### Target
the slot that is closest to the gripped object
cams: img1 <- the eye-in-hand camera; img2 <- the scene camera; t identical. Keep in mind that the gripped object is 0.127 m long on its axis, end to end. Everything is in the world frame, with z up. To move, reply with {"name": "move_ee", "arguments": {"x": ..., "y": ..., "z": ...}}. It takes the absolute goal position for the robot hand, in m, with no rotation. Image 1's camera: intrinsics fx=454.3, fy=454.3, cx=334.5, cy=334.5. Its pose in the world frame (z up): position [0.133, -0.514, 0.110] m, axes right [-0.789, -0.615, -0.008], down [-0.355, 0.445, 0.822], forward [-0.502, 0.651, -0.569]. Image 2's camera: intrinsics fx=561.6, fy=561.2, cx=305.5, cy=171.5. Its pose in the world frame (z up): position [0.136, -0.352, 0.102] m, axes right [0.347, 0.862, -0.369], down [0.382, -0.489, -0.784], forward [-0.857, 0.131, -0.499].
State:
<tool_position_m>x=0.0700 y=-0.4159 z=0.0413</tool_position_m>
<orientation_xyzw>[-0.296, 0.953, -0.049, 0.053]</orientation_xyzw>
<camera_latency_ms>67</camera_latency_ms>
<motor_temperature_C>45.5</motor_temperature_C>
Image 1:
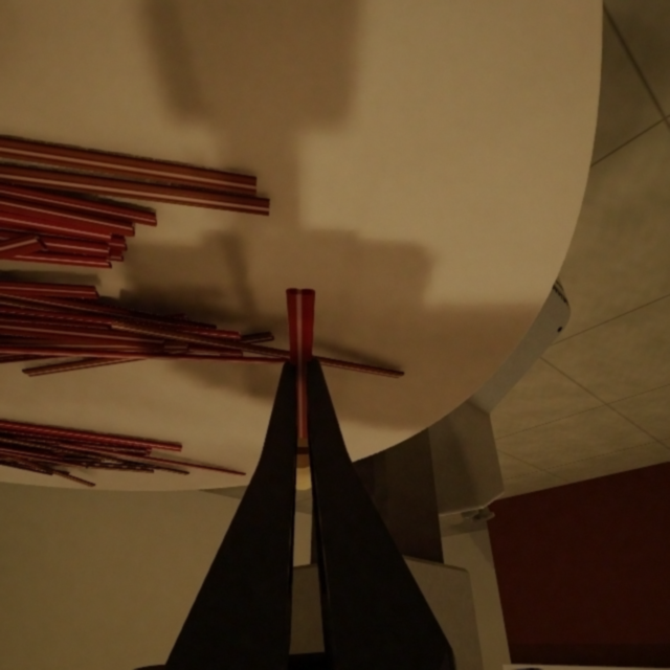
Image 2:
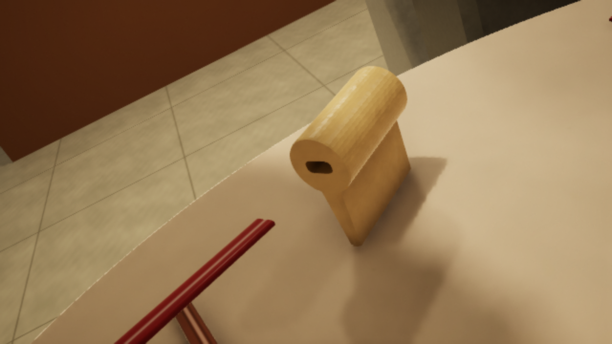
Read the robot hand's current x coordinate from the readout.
0.0700
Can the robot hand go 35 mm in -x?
{"name": "move_ee", "arguments": {"x": 0.0350, "y": -0.4159, "z": 0.0413}}
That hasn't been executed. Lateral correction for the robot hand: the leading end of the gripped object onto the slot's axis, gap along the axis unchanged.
{"name": "move_ee", "arguments": {"x": 0.0703, "y": -0.4157, "z": 0.0394}}
